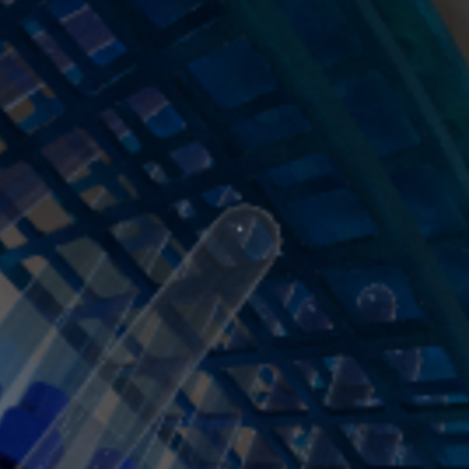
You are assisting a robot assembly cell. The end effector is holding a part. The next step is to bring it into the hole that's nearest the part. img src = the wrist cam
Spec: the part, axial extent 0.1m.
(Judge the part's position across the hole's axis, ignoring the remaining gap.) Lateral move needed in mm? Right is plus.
7 mm
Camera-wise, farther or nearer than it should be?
Farther
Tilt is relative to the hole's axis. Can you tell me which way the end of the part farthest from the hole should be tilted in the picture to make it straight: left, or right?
Right
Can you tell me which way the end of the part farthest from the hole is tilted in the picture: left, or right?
Left
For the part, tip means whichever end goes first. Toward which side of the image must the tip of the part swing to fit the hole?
Left
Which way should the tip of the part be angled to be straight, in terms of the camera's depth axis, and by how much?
Away from the camera, 10°
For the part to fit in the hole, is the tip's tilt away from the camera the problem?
No
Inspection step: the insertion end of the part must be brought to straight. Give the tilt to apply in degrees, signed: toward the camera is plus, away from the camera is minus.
-10°
